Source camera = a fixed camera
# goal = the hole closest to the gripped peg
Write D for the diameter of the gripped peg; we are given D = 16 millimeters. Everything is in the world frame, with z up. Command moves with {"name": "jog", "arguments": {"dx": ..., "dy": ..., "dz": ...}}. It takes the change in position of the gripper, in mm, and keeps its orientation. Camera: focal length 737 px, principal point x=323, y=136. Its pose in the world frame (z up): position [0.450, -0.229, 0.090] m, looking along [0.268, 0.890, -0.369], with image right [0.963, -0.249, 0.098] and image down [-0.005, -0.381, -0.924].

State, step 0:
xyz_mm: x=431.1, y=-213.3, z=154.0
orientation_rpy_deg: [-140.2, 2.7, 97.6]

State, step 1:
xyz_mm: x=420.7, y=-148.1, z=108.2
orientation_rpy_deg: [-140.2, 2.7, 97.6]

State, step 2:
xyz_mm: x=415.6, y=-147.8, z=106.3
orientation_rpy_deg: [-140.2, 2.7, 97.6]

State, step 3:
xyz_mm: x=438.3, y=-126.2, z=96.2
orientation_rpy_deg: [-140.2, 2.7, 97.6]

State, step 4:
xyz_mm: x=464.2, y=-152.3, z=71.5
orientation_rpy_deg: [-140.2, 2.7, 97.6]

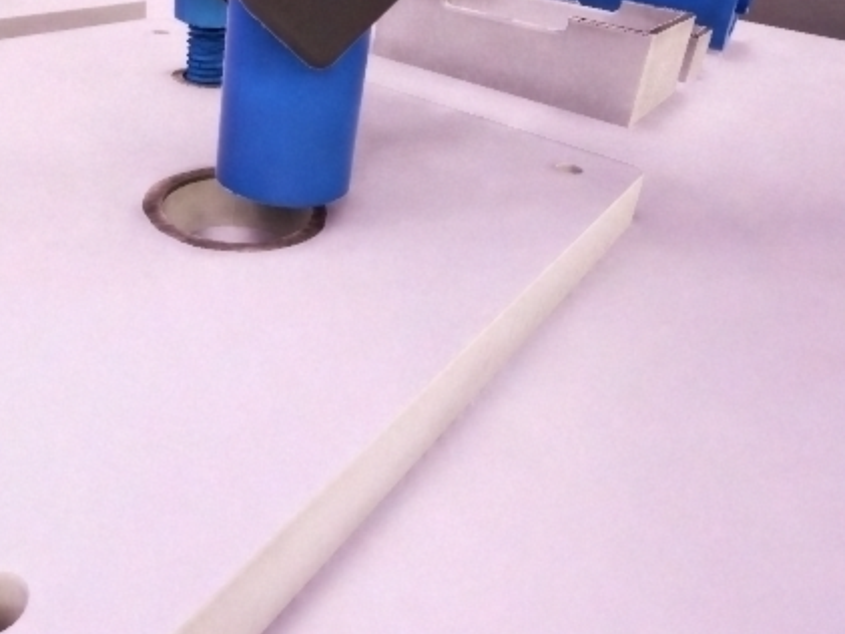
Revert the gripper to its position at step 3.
{"name": "jog", "arguments": {"dx": -25.9, "dy": 26.1, "dz": 24.7}}

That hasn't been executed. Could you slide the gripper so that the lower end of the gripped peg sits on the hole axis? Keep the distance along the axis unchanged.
{"name": "jog", "arguments": {"dx": -5.2, "dy": -0.1, "dz": 0.0}}

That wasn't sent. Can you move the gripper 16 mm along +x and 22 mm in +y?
{"name": "jog", "arguments": {"dx": 16.0, "dy": 22.0, "dz": 0.0}}
